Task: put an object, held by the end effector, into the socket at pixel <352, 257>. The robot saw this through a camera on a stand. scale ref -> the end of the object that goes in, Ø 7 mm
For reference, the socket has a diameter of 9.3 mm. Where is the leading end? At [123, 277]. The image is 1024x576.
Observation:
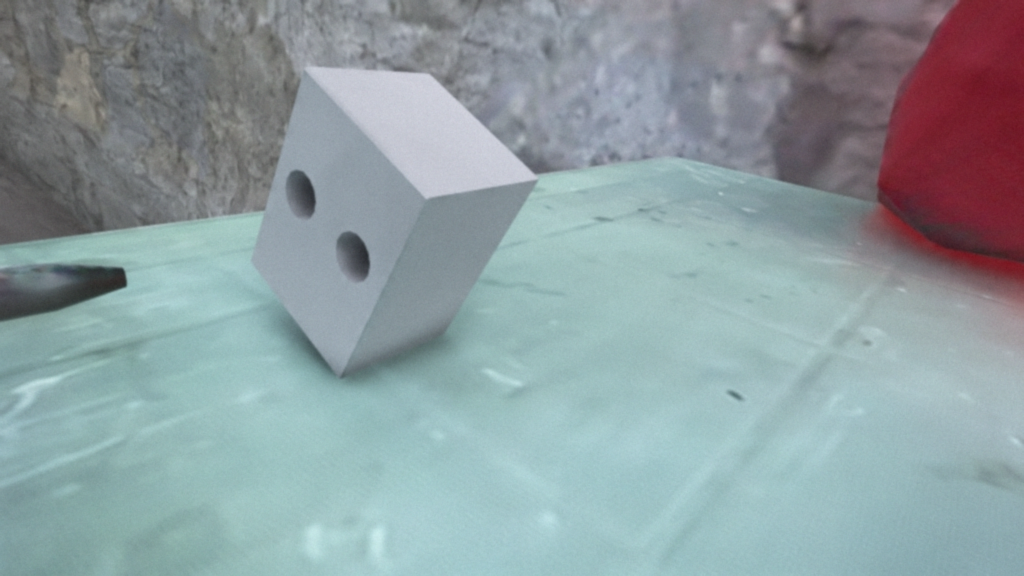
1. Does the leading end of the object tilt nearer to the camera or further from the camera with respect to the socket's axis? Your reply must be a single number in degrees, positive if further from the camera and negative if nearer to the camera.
-5.3

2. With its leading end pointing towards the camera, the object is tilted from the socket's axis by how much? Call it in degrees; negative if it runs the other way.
5.3

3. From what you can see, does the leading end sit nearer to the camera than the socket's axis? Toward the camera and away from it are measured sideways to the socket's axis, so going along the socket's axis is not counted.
No

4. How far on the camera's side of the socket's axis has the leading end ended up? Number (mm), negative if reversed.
-7.2
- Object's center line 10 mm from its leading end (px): [31, 289]
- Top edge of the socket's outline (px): [345, 231]
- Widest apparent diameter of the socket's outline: 53 px
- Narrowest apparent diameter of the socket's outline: 32 px
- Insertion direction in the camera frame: [0.60, -0.24, 0.76]
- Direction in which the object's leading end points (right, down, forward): [0.69, -0.17, 0.71]
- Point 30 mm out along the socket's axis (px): [170, 301]
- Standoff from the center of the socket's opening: 32.2 mm
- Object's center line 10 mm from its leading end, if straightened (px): [34, 295]
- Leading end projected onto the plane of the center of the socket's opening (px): [322, 237]
